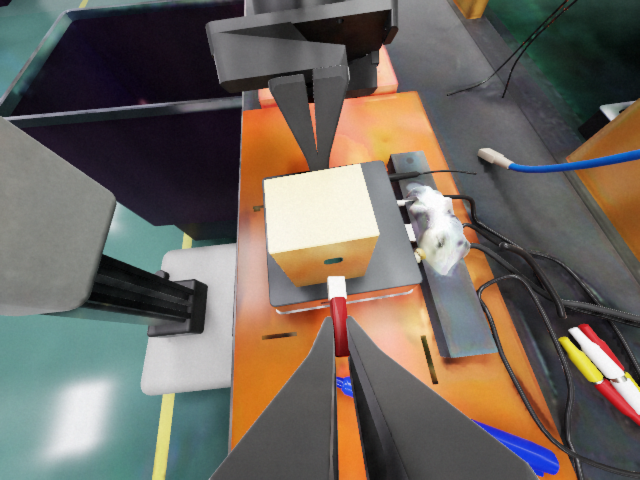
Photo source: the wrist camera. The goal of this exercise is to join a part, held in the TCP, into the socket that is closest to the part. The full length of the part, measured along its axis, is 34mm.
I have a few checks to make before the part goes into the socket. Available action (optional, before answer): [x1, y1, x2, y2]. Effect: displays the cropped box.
[290, 250, 400, 360]
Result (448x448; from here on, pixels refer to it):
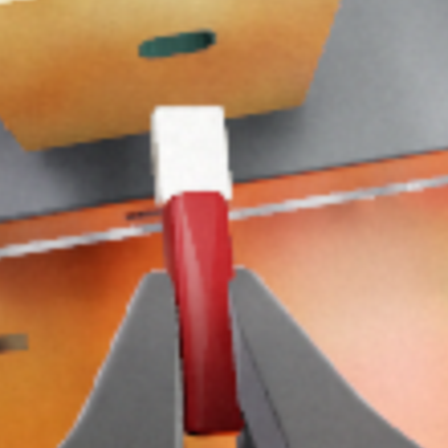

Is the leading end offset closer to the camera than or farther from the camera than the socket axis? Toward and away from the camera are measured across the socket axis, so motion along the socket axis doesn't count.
closer

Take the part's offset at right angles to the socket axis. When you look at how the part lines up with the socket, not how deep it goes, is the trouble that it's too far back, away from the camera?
No

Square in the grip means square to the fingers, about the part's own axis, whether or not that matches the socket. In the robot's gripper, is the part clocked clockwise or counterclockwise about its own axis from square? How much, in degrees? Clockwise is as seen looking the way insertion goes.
Hard to tell from this view: probably between 23 degrees clockwise and 5 degrees counterclockwise. A closer look or another angle would help.

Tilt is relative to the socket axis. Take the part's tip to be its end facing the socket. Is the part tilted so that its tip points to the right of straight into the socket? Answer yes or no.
yes

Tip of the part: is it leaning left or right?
Right.

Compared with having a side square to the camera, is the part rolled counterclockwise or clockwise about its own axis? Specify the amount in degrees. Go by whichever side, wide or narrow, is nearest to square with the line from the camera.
Can't tell exactly from this view: somewhere between 22 degrees clockwise and 6 degrees counterclockwise. A closer look or another angle would help.

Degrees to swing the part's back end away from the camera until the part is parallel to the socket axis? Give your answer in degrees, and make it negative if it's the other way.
0

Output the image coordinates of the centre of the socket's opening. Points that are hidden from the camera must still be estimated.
(177, 44)

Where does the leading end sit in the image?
(186, 111)

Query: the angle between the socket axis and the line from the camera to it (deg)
72 degrees

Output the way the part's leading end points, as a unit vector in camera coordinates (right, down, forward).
[-0.05, -0.92, 0.39]

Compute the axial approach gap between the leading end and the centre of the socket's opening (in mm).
9.4 mm

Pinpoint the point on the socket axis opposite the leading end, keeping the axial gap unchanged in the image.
(190, 118)

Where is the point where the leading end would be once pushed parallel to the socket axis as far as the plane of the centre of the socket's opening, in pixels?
(172, 35)
